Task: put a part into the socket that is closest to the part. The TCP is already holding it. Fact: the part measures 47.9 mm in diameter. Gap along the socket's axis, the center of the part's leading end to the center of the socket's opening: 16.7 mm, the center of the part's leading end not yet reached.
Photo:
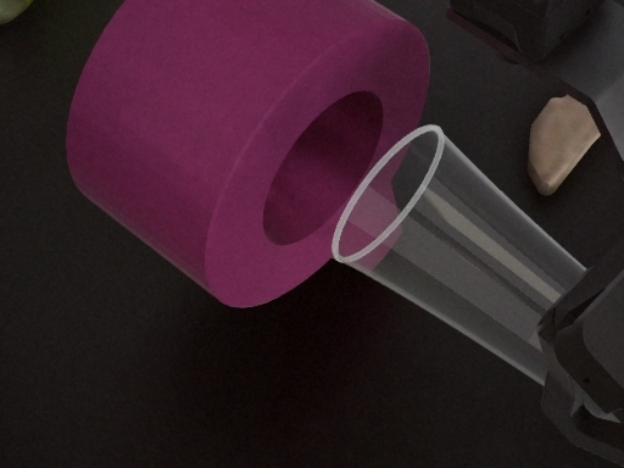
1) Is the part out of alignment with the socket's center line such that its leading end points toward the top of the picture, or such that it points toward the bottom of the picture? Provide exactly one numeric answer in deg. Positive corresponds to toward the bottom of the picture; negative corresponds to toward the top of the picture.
-3

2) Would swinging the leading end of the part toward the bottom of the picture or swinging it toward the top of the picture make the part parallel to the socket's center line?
down

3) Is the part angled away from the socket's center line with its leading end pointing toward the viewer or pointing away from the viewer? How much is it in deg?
toward, 4 deg

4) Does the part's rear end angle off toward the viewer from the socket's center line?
no

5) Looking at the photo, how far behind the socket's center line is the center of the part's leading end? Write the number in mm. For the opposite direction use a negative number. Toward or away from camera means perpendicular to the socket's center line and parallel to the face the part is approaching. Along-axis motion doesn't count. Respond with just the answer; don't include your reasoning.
7.8

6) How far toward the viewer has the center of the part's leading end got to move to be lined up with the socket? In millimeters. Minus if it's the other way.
7.8

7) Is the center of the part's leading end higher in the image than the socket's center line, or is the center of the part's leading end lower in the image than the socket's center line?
higher

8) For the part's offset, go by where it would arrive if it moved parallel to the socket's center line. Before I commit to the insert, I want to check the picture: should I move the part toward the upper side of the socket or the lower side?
Move it toward the lower side in the picture.

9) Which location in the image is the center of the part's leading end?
(387, 193)

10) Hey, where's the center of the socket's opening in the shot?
(324, 169)

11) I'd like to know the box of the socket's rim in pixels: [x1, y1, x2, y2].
[262, 91, 383, 245]

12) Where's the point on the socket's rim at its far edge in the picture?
(354, 189)

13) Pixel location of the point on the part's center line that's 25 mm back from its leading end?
(454, 244)

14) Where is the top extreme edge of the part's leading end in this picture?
(438, 126)

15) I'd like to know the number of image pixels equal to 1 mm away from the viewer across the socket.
1.5

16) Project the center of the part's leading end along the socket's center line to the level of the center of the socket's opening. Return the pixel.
(343, 162)

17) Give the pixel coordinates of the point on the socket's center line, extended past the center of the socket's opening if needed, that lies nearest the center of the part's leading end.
(369, 200)
